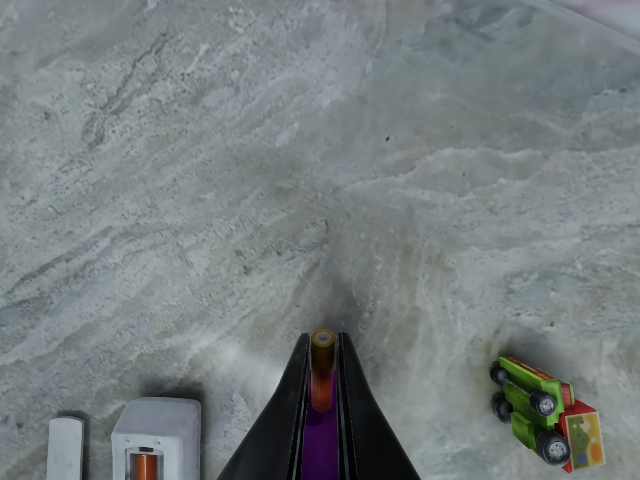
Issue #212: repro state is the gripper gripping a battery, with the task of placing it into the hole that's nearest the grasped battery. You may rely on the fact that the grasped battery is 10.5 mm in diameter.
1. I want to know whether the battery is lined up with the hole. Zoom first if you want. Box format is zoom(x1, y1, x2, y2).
zoom(270, 320, 390, 440)
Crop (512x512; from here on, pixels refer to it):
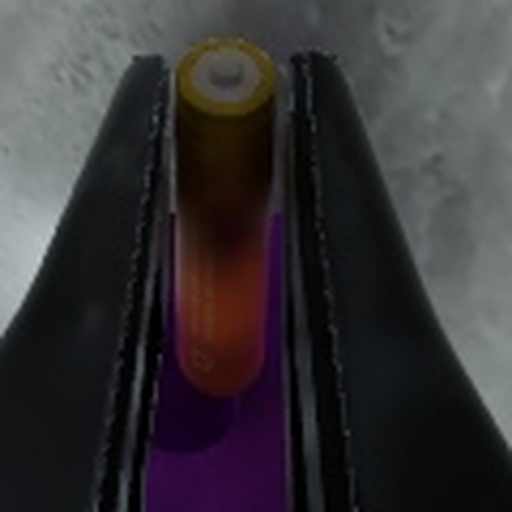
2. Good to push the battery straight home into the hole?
Not yet. Swing the battery's back end 6.6 deg away from the viewer, pivoting on its leading end. Shift the battery 4.2 mm to the left and 3.0 mm toward the viewer. Then guide it straight in.
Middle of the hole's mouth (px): (184, 392)
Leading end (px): (220, 352)
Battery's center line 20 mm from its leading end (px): (223, 232)
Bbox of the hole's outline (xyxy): [128, 336, 240, 454]
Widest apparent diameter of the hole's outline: 118 px
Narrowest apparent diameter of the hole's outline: 111 px
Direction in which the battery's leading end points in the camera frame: [-0.01, 0.94, 0.35]
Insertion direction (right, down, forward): [-0.02, 0.97, 0.24]
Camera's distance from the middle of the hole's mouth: 13.4 cm
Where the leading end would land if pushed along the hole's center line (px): (220, 366)
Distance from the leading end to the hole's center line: 5.1 mm
